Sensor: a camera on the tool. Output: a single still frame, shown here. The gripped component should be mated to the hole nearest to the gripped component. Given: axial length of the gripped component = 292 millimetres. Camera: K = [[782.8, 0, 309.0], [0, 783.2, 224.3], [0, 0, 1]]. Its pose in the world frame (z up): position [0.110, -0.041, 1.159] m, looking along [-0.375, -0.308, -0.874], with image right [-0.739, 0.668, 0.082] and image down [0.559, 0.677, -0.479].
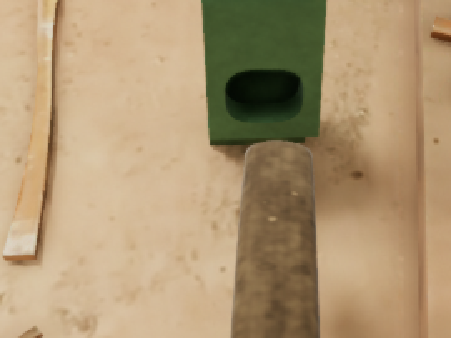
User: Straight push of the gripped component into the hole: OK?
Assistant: No. Swing the gripped component's tail end 5.7° right, pivoting on its leading end. Move the gripped component 2.2 mm left and 3.8 mm to the near side. Then slide it straight in.

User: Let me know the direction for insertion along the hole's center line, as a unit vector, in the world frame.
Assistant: [-0.56, -0.75, -0.34]

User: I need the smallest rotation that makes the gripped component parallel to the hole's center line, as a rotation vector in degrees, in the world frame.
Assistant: [1, -3, 5]

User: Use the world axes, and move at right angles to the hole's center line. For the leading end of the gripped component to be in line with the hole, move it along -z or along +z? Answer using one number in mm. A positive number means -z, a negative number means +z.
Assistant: -3.2
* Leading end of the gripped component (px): x=278, y=156
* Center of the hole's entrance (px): x=264, y=96
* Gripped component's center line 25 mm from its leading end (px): x=277, y=202
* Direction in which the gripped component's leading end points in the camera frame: [-0.02, -0.69, 0.72]
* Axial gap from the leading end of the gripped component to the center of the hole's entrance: 34.1 mm
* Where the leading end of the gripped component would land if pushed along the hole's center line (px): x=271, y=104
